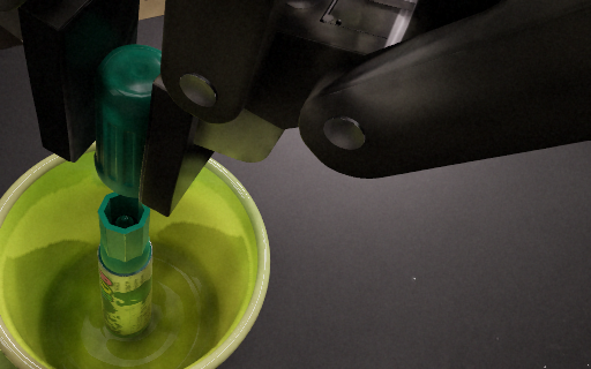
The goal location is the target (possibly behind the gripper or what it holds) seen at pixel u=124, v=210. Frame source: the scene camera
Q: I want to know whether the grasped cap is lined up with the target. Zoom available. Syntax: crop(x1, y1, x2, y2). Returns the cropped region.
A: crop(30, 40, 270, 280)
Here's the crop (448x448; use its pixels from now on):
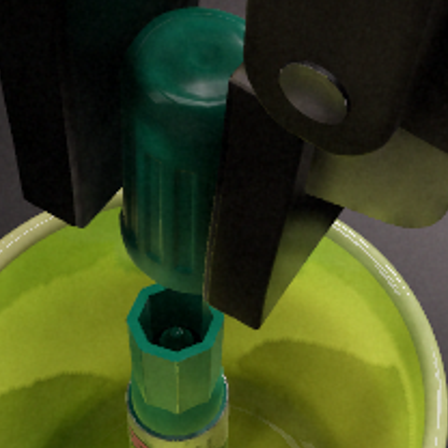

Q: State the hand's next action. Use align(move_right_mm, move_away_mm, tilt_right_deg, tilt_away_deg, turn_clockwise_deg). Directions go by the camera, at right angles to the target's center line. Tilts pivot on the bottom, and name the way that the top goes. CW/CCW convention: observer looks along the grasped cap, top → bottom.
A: align(-2.9, -0.2, 0, 1, 0)

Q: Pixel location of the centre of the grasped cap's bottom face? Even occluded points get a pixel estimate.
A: [199, 230]

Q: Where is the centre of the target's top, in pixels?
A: [175, 318]

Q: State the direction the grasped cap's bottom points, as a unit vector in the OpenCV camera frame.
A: [-0.27, 0.44, 0.86]

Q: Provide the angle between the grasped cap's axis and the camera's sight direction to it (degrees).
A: 28.1 degrees

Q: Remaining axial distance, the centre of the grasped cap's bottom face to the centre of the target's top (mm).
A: 25.3 mm

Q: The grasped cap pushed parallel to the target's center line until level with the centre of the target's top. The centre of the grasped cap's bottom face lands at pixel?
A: [197, 316]

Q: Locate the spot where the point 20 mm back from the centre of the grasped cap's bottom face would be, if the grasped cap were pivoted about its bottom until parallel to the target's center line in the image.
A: [201, 135]
